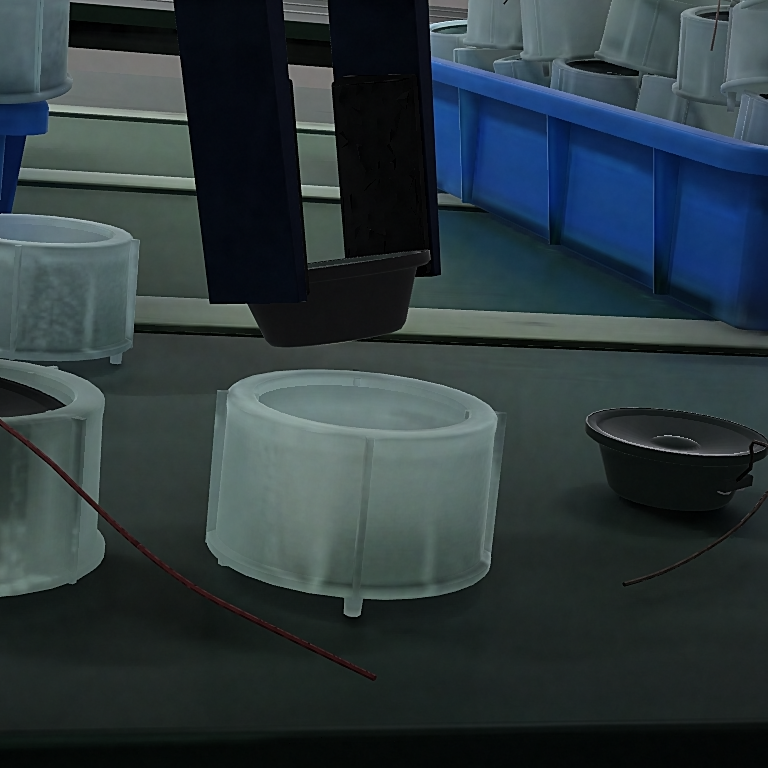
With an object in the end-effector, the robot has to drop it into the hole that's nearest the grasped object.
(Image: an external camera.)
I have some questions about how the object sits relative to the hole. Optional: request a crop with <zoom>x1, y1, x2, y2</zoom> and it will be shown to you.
<zoom>130, 210, 520, 600</zoom>
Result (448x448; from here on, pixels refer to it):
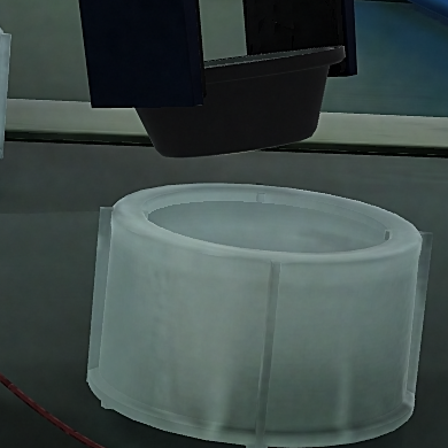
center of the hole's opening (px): (267, 219)
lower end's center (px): (237, 150)
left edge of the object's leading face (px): (161, 161)
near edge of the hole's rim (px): (265, 250)
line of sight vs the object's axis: 86 degrees
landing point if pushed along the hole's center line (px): (235, 178)

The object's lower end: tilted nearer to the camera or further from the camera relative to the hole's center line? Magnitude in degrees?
nearer, 8 degrees

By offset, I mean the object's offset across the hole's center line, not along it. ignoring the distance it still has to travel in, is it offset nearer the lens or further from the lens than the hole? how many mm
further from the lens, 35.2 mm

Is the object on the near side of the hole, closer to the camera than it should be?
No

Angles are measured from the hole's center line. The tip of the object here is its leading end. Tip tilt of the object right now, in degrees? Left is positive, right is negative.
-13°
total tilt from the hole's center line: 15 degrees
